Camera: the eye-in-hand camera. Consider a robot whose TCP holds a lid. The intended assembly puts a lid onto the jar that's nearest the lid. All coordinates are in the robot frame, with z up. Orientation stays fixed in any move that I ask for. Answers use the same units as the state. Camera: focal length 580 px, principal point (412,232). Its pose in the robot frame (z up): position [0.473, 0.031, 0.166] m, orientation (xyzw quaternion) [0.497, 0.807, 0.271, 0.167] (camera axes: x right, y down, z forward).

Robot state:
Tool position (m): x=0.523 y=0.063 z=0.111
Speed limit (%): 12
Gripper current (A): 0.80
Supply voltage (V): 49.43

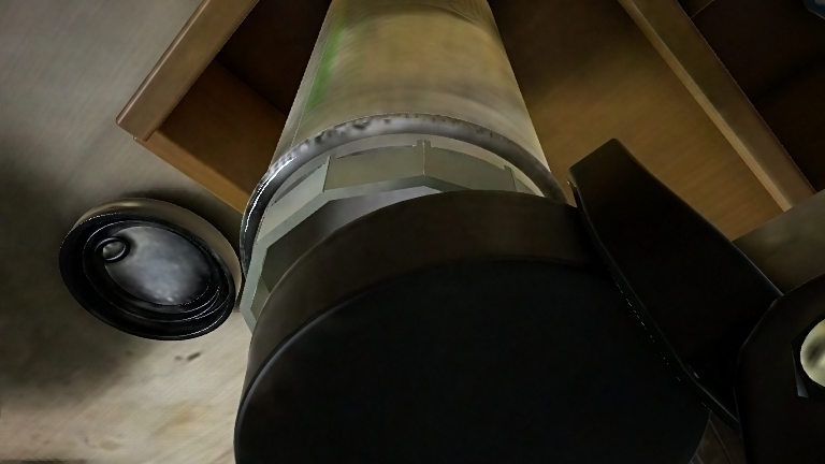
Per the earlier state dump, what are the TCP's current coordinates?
x=0.523 y=0.063 z=0.111

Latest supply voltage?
49.43 V

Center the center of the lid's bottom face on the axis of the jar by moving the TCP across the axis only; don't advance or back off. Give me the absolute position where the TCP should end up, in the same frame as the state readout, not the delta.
x=0.525 y=0.057 z=0.111
